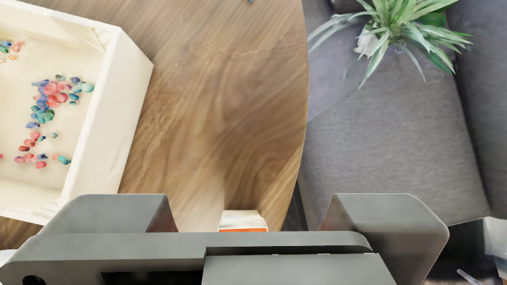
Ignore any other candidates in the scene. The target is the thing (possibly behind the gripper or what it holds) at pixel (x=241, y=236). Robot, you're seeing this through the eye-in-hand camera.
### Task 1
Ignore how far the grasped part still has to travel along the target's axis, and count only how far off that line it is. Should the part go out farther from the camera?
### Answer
Yes
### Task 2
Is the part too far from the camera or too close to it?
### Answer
Too close to the camera, by 2.0 mm.
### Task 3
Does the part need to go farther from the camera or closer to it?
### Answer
Farther from the camera, by 2.0 mm.
